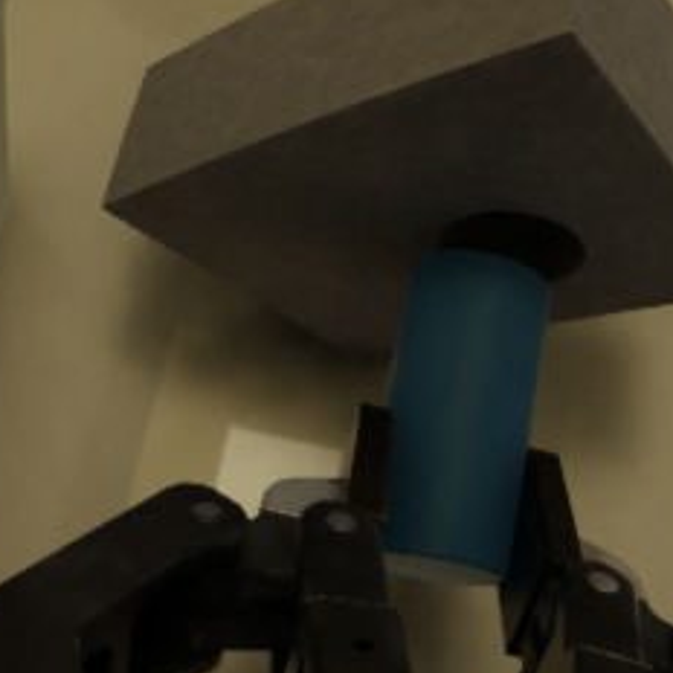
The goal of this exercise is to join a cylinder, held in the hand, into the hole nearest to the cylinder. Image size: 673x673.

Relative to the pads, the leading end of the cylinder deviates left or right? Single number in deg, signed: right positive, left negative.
-2
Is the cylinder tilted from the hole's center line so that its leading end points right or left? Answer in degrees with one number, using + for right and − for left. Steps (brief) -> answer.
Leading end at (481, 283)
50 mm back along its center line: (439, 523)
If it were straight, that would be at (453, 524)
The difference has a component of 14.4 px left
At about 5.38 px/mm, that's 14.4 / 5.38 = 2.7 mm
Its back end leans asin(2.7 / 50) = 3° that way, so its leading end points right
=> 3
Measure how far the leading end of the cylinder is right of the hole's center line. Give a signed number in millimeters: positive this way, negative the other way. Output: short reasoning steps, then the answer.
Leading end at (481, 283), hole at (511, 250)
Gap along the axis ≈ 6.5 mm
Pushed straight in, it lands at (484, 256)
Its miss has a component of 26.5 px left
Scale that way ≈ 4.9 px/mm
Offset = 26.5 / 4.9 = 5.4 mm
=> -5.4
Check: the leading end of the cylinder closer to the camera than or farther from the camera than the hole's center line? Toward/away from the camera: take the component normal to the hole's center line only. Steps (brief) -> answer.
Leading end at (481, 283), hole at (511, 250)
Gap along the axis ≈ 6.5 mm
Pushed straight in, it lands at (484, 256)
Its miss has a component of 9.0 px farther from the camera
Scale that way ≈ 2.34 px/mm
Offset = 9.0 / 2.34 = 3.8 mm
=> farther
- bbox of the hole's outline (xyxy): [438, 211, 585, 283]
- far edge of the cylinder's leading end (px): (478, 313)
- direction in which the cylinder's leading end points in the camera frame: [0.16, -0.93, 0.32]
